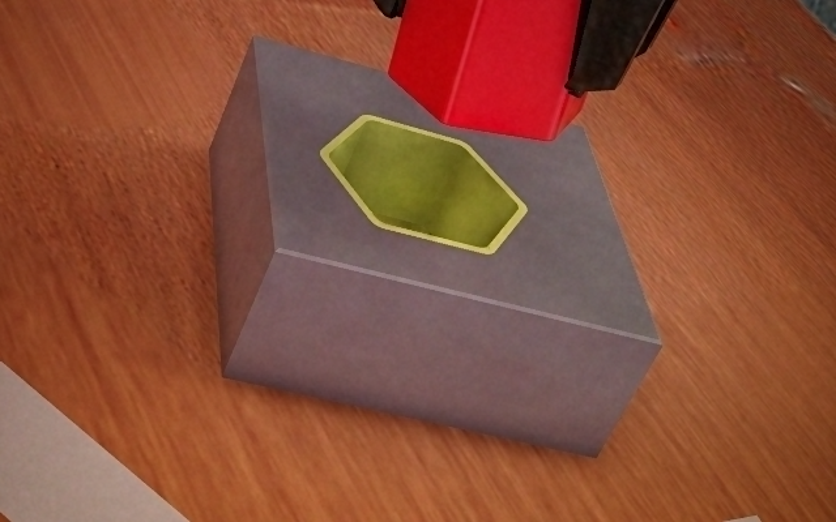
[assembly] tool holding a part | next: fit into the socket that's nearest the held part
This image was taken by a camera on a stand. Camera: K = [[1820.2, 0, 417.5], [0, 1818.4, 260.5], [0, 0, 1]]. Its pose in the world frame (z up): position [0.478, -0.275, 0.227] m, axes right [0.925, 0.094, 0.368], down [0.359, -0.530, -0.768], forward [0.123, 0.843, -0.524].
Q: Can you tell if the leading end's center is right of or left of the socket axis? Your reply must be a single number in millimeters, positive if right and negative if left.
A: 3.5

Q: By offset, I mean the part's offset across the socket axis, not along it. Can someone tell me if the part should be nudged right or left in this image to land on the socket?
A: It should be nudged left.

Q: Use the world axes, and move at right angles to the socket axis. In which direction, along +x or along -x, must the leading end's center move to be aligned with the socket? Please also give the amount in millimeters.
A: -x, 3.9 mm

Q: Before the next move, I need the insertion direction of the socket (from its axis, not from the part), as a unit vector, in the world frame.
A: [0.00, 0.00, -1.00]

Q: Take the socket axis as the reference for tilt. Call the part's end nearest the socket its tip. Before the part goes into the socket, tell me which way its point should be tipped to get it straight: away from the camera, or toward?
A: Away

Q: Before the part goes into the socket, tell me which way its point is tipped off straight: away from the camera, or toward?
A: Toward

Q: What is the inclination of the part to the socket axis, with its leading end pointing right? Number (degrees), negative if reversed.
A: 8

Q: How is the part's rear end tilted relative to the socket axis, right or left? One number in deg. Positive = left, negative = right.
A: 8

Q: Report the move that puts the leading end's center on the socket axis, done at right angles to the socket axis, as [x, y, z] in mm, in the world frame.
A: [-3.9, -2.5, 0.0]

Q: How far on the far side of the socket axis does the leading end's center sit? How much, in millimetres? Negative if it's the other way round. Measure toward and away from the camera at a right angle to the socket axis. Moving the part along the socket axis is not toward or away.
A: 3.0
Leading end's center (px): x=483, y=92
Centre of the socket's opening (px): x=423, y=181
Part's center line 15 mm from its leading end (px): x=502, y=27
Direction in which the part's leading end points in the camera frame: [-0.24, 0.84, 0.49]
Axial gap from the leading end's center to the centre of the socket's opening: 24.2 mm
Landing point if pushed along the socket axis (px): x=440, y=182
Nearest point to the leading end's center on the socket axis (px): x=465, y=90
